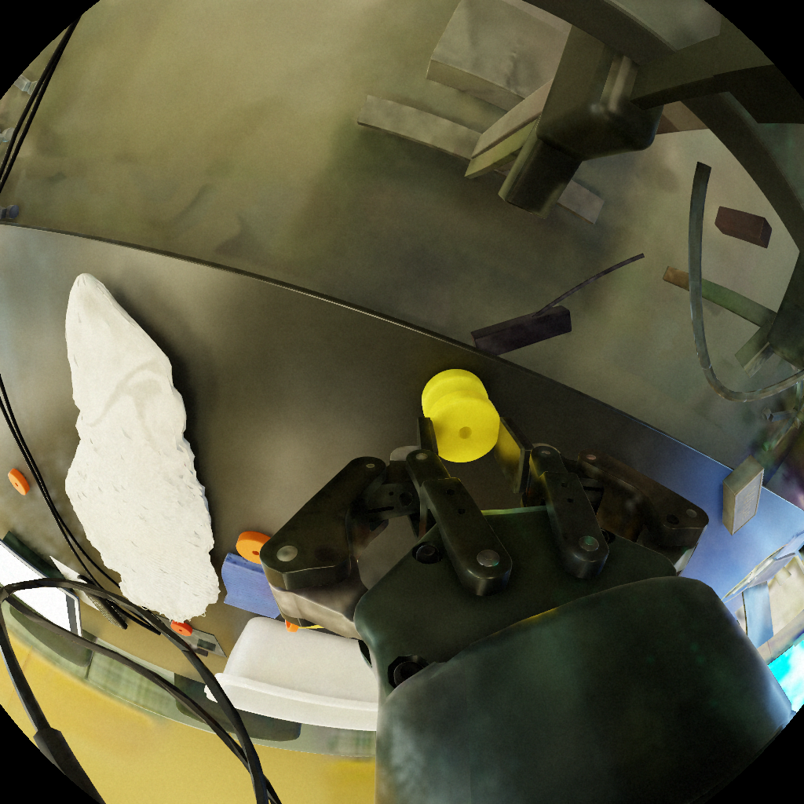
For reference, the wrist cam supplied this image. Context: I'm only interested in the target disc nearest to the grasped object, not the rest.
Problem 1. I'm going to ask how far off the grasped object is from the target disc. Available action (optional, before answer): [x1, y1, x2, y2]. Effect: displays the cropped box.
[410, 380, 530, 500]
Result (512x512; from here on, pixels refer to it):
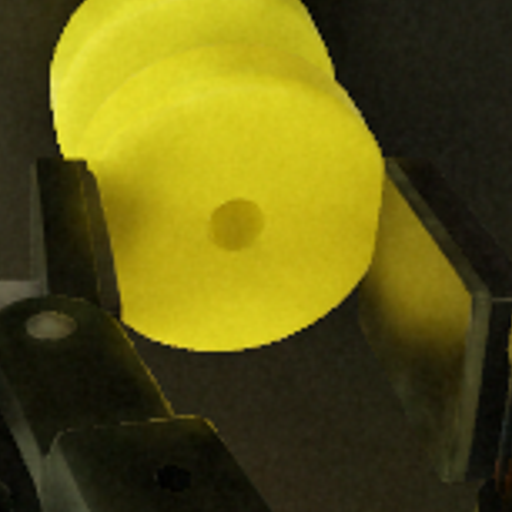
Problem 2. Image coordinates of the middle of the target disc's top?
(199, 116)
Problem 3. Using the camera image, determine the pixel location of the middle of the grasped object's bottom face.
(219, 177)
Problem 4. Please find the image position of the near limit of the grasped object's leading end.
(178, 46)
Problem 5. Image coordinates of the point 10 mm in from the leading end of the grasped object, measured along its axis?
(235, 221)
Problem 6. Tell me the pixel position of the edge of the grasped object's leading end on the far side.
(255, 295)
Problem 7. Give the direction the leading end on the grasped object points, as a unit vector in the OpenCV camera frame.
[-0.03, -0.44, 0.90]
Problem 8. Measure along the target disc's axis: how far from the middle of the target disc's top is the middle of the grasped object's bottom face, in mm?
13.7 mm
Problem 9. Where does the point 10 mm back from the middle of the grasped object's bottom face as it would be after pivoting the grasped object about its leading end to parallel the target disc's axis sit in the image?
(235, 227)
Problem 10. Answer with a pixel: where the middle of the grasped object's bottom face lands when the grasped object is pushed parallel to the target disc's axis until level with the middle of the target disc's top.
(201, 116)
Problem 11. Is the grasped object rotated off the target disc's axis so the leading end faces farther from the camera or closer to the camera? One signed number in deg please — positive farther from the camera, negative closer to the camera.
4
